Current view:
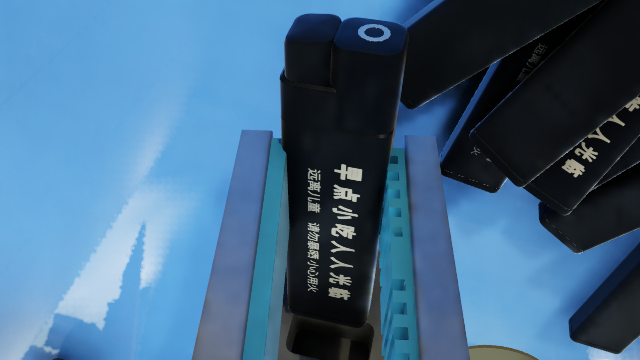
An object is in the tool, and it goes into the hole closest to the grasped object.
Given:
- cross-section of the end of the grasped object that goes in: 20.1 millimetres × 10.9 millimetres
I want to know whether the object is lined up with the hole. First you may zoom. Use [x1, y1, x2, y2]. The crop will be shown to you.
[180, 40, 500, 360]
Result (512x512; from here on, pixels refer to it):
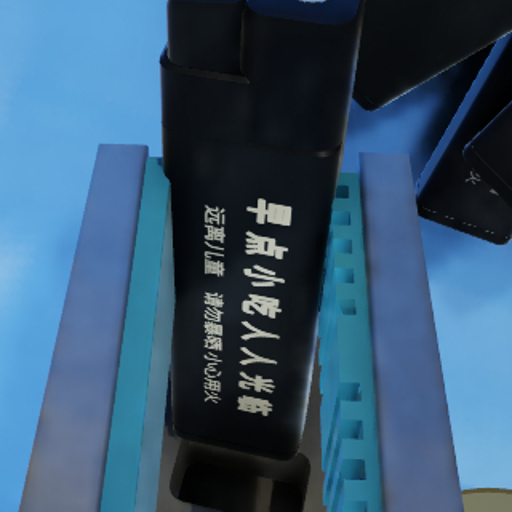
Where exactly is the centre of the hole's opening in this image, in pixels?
[240, 476]
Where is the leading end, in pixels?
[239, 423]
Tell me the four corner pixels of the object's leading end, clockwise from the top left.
[187, 383], [308, 408], [295, 467], [169, 439]
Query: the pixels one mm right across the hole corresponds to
6.4
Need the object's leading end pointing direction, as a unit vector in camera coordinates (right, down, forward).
[-0.02, 0.71, 0.70]
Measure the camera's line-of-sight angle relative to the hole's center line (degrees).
18°
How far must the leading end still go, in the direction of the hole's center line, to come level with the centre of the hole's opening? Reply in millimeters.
3.1 mm
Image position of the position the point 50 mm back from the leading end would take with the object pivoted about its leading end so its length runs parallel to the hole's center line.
[247, 262]
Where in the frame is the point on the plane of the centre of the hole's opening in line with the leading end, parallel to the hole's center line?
[239, 430]
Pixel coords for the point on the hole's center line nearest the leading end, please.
[240, 469]
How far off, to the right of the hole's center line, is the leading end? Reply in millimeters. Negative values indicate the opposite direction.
-0.5
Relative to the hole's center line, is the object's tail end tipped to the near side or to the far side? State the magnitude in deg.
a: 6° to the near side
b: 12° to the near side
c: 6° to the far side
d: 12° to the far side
d
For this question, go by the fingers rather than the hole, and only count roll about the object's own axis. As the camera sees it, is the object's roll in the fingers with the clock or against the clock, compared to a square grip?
with the clock
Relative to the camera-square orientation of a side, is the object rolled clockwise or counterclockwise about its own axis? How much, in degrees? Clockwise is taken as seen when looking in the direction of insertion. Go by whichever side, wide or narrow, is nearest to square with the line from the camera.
Clockwise, 10°
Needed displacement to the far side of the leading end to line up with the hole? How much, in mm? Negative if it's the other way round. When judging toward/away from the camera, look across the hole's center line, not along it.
-7.4
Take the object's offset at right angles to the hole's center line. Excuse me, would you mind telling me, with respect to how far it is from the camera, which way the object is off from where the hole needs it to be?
Too far from the camera
